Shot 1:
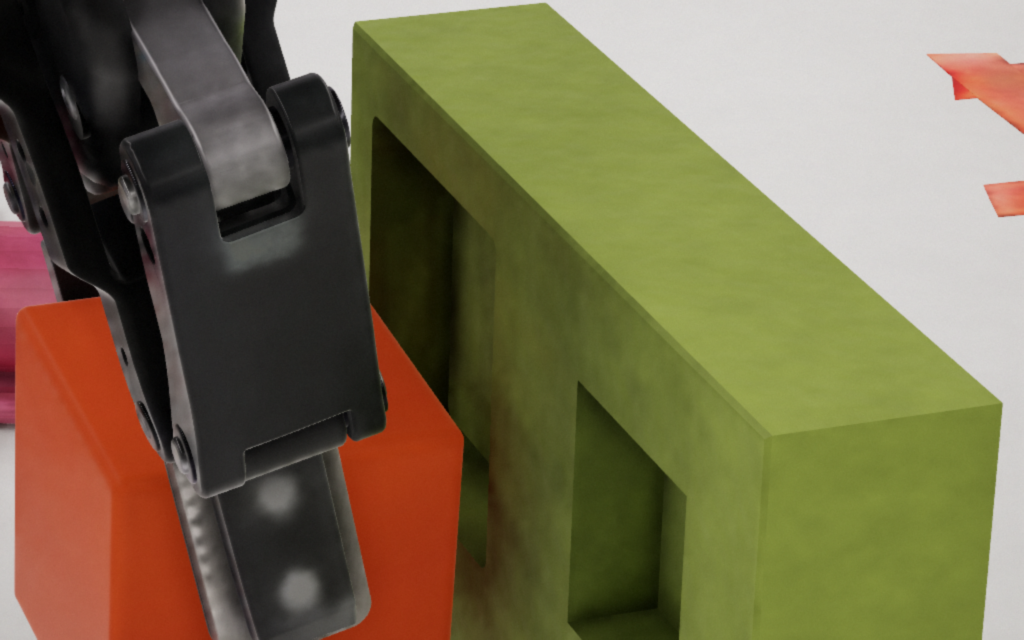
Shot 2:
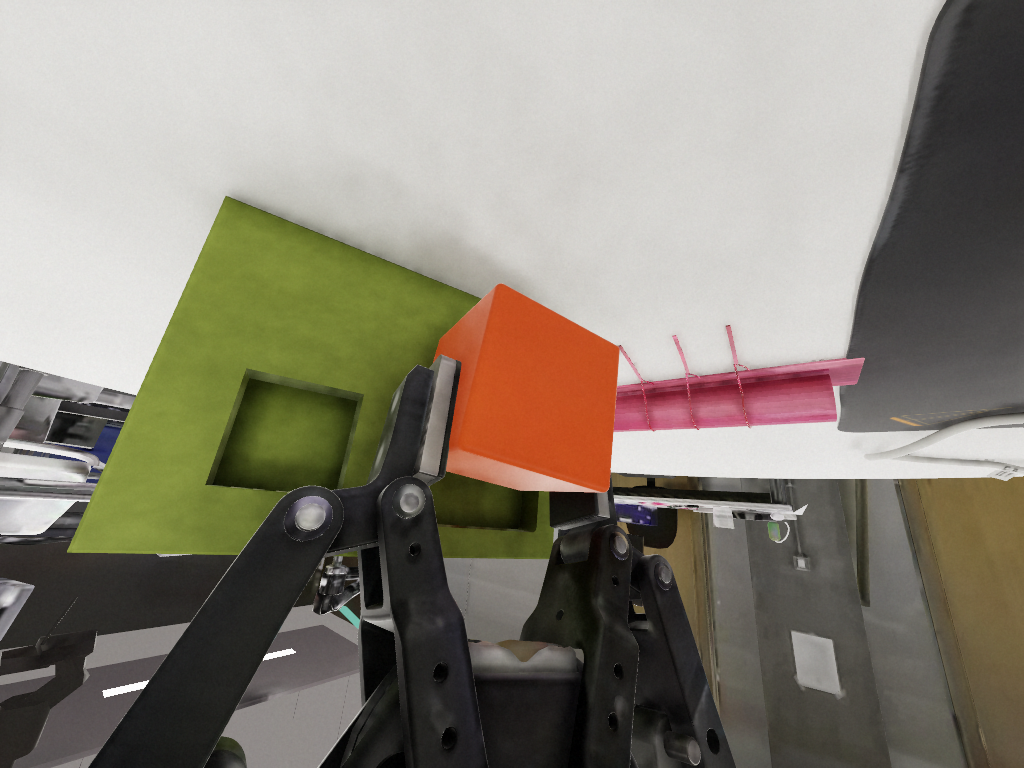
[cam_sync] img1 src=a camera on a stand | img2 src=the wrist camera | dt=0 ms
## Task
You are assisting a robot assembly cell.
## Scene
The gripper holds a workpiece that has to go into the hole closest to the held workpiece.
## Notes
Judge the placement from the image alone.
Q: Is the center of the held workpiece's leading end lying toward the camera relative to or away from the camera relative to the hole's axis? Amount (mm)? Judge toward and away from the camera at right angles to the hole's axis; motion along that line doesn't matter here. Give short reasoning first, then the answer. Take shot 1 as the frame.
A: Shot 1: leading end at (396, 493), hole at (428, 338)
Shot 2: leading end at (480, 415), hole at (491, 465)
Let g be the gap along the axis, d the offset away from shot 1's camera, and s the offset downward in shot 1
s ≈ 21.5 mm
In shot 1 it looks 7.3 mm out along the axis: 0.95 g + 0.32 d - 0.01 s = 7.3
In shot 2 it looks -3.2 mm out along the axis: 0.48 g + 0.85 d - 0.23 s = -3.2
Solving: g = 8.9 mm, d = -3.0 mm
Answer: Toward, 3.0 mm
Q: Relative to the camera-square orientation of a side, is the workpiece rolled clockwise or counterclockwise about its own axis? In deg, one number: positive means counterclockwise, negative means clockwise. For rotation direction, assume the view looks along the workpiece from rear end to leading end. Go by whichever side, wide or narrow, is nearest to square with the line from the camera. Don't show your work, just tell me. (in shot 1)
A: -34
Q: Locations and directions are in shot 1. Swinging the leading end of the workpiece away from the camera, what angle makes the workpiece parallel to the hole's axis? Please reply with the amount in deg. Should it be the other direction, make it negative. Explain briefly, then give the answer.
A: Leading end at (396, 493)
30 mm back along its center line: (196, 524)
If it were straight, that would be at (195, 521)
The difference has a component of 0.4 px toward the camera
At about 1.9 px/mm, that's 0.4 / 1.9 = 0.2 mm
Its rear end leans asin(0.2 / 30) = 0° that way
Answer: 0
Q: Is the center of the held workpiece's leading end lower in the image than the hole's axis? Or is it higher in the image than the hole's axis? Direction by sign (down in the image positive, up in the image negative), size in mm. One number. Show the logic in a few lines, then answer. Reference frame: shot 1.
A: Leading end at (396, 493), hole at (428, 338)
Gap along the axis ≈ 8.9 mm
Pushed straight in, it lands at (454, 485)
Its miss has a component of 149.0 px down in the image
Scale that way ≈ 6.93 px/mm
Offset = 149.0 / 6.93 = 21.5 mm
Answer: 21.5
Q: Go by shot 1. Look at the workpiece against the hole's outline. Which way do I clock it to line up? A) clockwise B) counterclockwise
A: B
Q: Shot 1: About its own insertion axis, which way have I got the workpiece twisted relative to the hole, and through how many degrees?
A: Clockwise, through 6 degrees.
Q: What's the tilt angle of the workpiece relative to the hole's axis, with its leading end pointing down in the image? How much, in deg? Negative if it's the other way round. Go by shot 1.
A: -1
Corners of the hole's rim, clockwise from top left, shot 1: (372, 112), (496, 241), (485, 572), (366, 425)
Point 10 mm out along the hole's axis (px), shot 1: (362, 346)
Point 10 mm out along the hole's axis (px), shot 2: (503, 464)
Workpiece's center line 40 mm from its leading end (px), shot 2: (537, 393)
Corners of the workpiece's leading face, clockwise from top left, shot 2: (439, 337), (539, 380), (520, 491), (402, 460)
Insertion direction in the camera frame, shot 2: [-0.53, 0.23, 0.82]
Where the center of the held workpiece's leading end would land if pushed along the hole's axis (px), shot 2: (470, 418)
